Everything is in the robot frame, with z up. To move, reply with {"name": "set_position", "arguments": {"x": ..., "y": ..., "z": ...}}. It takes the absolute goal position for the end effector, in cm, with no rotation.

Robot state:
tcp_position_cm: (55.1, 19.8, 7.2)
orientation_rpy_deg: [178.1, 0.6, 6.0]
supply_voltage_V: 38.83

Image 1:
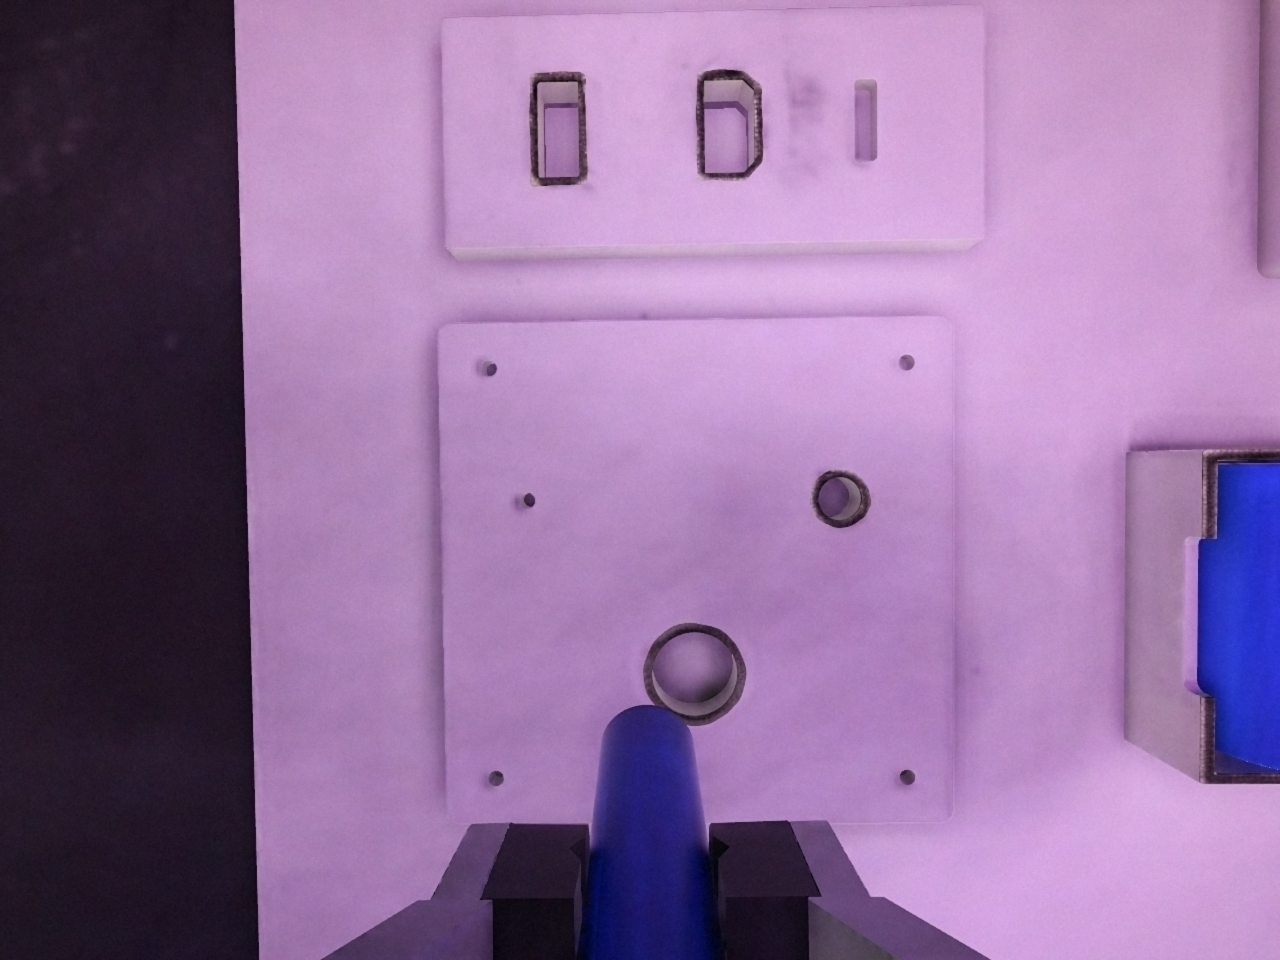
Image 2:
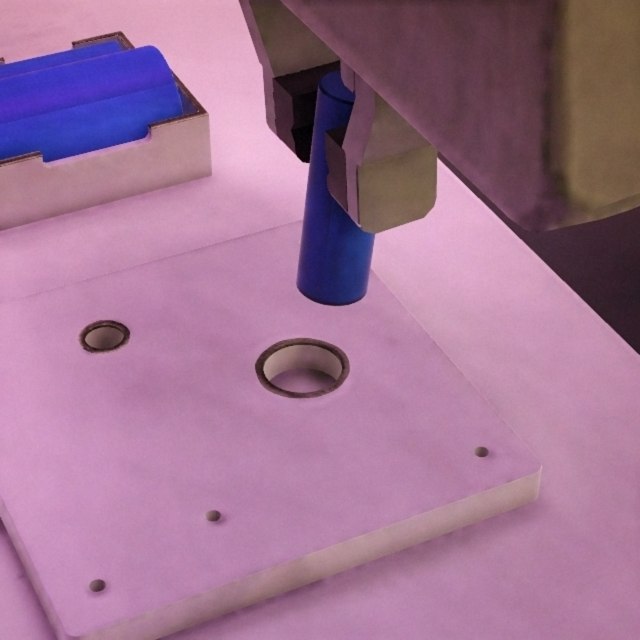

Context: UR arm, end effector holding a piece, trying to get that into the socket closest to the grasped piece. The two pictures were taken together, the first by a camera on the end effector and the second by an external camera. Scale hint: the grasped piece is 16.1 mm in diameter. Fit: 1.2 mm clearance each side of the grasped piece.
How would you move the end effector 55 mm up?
{"name": "set_position", "arguments": {"x": 55.1, "y": 19.8, "z": 12.7}}
